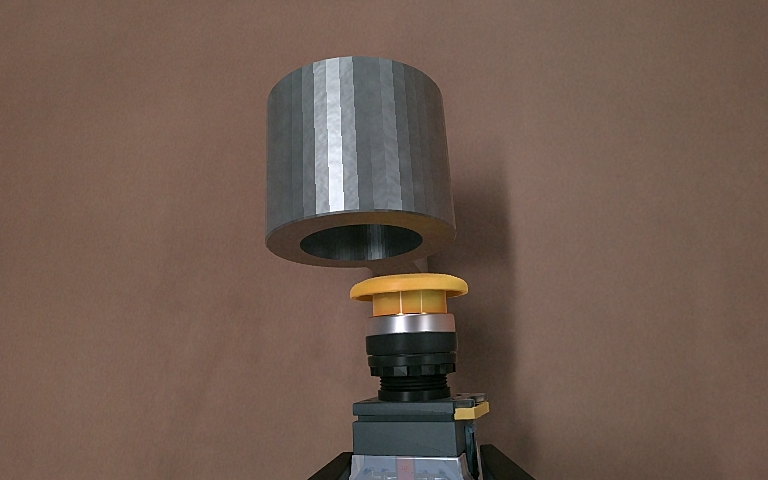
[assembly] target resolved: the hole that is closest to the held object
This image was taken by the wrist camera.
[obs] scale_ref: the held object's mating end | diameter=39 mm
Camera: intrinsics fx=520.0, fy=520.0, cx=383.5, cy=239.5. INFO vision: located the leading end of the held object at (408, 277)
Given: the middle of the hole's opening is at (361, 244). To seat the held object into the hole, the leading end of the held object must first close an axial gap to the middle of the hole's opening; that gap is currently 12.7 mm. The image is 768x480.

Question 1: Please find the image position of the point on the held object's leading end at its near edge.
(410, 270)
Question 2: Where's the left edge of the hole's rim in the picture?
(300, 247)
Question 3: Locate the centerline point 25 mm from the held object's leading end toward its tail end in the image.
(412, 353)
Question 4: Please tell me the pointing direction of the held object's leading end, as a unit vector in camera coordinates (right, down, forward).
[-0.05, -0.98, 0.21]
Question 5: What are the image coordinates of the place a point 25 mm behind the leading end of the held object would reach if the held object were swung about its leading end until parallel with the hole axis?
(413, 353)
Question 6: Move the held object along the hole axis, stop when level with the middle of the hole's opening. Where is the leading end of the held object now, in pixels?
(405, 241)
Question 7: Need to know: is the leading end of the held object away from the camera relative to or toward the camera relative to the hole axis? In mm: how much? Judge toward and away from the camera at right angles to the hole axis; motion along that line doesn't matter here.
0.4 mm toward
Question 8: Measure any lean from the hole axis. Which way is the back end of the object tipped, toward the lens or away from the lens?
Away from the lens
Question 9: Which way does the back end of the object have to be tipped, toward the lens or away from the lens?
Toward the lens
